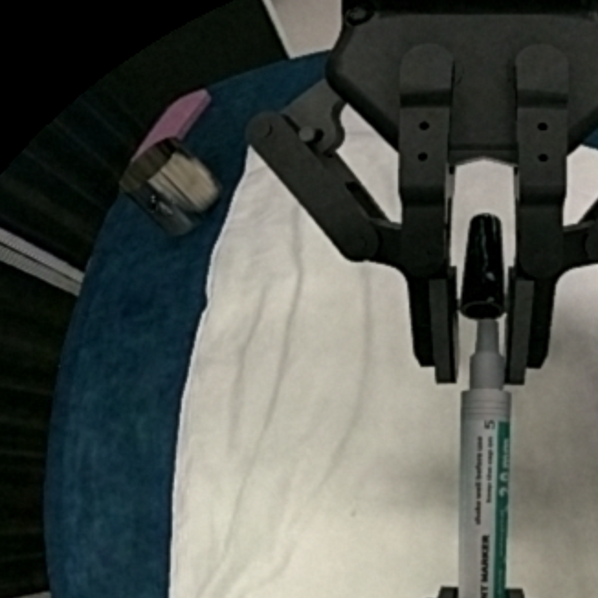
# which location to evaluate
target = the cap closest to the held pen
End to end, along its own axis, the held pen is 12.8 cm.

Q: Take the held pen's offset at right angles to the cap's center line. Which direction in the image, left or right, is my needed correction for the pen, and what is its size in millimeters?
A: Left, 2 mm
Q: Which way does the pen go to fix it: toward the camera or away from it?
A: Away from the camera, 8 mm.
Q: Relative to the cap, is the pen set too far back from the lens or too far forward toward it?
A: Too far forward toward the lens, 8 mm.
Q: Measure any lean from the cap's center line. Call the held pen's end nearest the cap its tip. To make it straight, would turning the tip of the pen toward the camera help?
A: No
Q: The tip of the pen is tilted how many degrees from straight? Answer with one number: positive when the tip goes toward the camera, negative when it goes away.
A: +9°
